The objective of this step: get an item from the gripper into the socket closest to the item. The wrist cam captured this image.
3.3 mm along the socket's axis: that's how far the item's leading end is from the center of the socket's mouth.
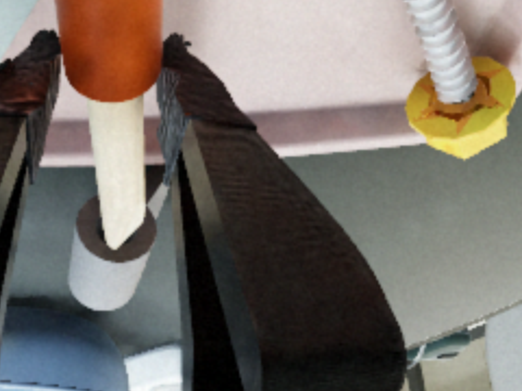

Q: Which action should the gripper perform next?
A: Tilt the item's tail end 9 degrees right and 3 degrees away from the camera, pivoting on its leading end. Shift the item 3.0 mm left and 3.2 mm away from the camera. Then push it straight in.
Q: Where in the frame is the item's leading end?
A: [124, 233]
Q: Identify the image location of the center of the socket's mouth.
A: [116, 226]
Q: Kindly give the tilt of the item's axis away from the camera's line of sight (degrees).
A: 25 degrees
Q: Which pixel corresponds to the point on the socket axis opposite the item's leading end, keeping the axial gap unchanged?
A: [118, 221]
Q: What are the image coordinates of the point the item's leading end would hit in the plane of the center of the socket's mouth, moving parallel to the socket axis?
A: [123, 237]
